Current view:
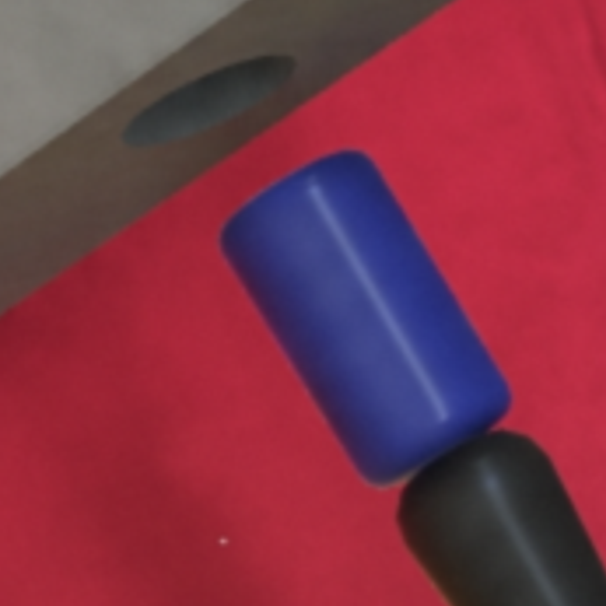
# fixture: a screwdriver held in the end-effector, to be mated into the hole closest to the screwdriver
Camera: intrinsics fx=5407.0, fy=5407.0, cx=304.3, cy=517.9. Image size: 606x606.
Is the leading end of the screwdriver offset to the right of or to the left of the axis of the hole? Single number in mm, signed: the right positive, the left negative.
2.4

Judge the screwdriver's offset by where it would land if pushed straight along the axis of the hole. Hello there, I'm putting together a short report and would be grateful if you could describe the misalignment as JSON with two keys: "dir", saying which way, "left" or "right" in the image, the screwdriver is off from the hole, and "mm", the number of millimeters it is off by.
{"dir": "right", "mm": 2.4}

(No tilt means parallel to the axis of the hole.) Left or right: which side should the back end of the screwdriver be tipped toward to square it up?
Left

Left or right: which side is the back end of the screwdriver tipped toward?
Right
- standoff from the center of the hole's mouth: 7.4 mm
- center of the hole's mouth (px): [209, 101]
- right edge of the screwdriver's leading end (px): [358, 140]
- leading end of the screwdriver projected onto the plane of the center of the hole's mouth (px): [244, 100]

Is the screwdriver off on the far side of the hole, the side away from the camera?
Yes

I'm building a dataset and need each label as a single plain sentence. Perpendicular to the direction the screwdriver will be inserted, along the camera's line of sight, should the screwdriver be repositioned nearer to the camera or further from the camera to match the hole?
It should be repositioned nearer to the camera.
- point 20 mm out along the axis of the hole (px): [317, 337]
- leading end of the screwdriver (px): [283, 186]

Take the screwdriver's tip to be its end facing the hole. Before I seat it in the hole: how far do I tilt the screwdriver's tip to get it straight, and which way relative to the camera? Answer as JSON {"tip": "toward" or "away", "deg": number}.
{"tip": "away", "deg": 6}

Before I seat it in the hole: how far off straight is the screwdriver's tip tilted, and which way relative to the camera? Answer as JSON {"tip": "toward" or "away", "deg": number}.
{"tip": "toward", "deg": 6}
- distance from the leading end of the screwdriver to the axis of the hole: 4.7 mm
